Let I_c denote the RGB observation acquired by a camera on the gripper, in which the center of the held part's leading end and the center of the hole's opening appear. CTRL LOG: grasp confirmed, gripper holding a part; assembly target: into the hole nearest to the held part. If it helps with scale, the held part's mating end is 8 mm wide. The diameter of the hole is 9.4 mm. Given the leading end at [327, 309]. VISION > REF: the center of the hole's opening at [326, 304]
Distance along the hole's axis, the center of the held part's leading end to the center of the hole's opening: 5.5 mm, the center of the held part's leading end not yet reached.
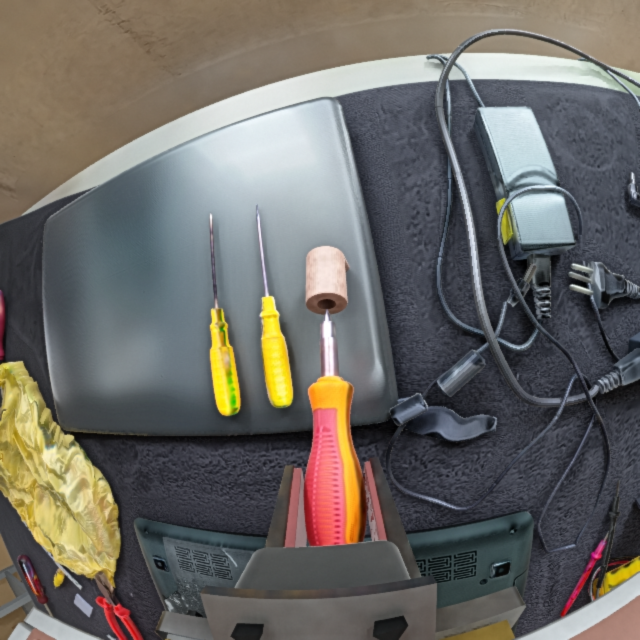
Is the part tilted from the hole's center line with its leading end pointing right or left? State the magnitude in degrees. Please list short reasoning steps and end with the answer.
Leading end at [327, 309]
50 mm back along its center line: [332, 413]
If it were straight, that would be at [329, 413]
The difference has a component of 2.4 px right
At about 2.41 px/mm, that's 2.4 / 2.41 = 1.0 mm
Its tail end leans asin(1.0 / 50) = 1° that way, so its leading end points left
Answer: Left, 1 degree

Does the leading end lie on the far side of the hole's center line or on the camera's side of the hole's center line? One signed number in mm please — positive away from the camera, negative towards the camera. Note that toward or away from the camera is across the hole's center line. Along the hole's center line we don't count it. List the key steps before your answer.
Leading end at [327, 309], hole at [326, 304]
Gap along the axis ≈ 5.5 mm
Pushed straight in, it lands at [326, 300]
Its miss has a component of 4.2 px towards the camera
Scale that way ≈ 1.1 px/mm
Offset = 4.2 / 1.1 = 3.8 mm
Answer: -3.8
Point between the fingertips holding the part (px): [334, 484]
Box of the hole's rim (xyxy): [317, 299, 336, 309]
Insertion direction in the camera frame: [-0.01, -0.87, 0.49]
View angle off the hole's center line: 58 degrees
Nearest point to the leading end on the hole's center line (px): [326, 313]
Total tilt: 2 degrees
